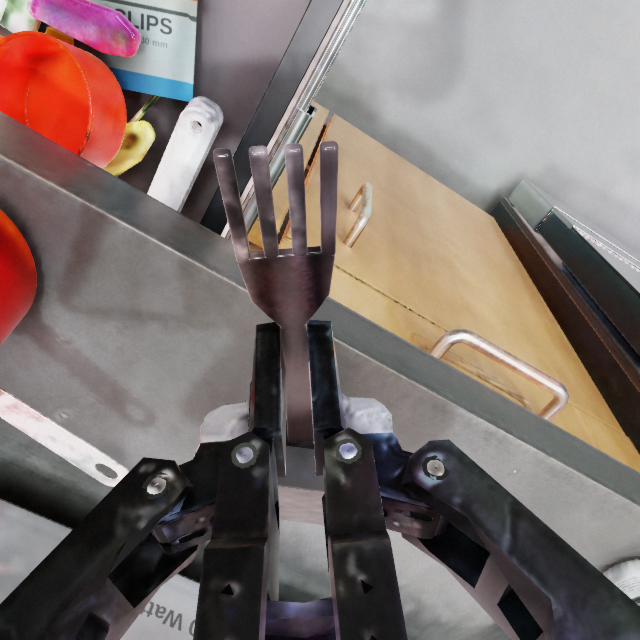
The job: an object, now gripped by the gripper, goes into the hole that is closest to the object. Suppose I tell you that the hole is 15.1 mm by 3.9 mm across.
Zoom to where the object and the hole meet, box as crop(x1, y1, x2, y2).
crop(260, 370, 360, 470)
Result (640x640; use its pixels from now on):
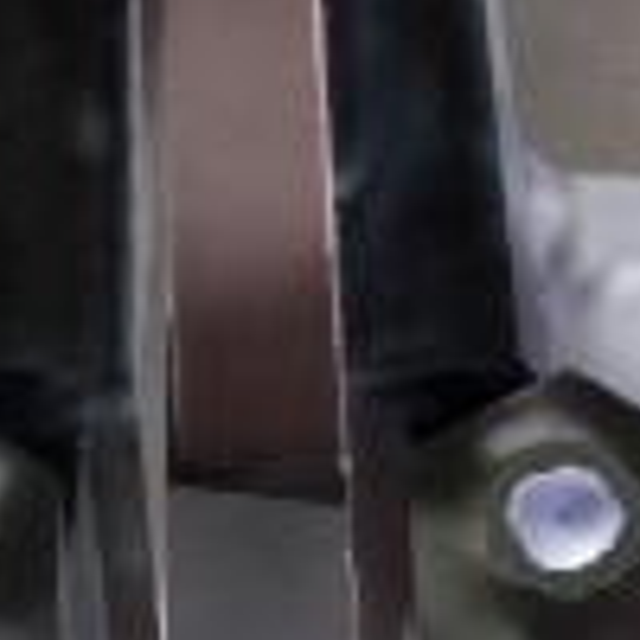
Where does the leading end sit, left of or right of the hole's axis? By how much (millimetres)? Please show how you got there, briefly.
Leading end at [283, 445], hole at [253, 467]
Gap along the axis ≈ 3.7 mm
Pushed straight in, it lands at [281, 469]
Its miss has a component of 28.2 px right
Scale that way ≈ 14.74 px/mm
Offset = 28.2 / 14.74 = 1.9 mm
Answer: 1.9 mm right
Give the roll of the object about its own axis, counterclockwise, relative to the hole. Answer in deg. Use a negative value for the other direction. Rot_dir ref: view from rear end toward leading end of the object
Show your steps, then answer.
Across its leading end, its midline runs from [187, 453] to [378, 436]
Matched to the hole, that would run from [188, 434] to [377, 456]
So it's rolled about 12° counterclockwise
Answer: 12
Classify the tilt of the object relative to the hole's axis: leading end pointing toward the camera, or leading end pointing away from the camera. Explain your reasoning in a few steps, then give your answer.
If it were straight, the object would be seen about 25° from end-on
It's seen about 19° from end-on
Its rear end leans 25 - 19 = 6° toward the camera, so its leading end points away from the camera
Answer: away
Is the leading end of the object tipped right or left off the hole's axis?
right
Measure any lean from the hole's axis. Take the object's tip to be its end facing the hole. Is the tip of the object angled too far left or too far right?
Too far right
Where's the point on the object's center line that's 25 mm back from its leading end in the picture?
[269, 311]
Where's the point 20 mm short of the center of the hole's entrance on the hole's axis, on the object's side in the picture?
[259, 331]
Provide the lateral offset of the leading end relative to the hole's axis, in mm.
1.9
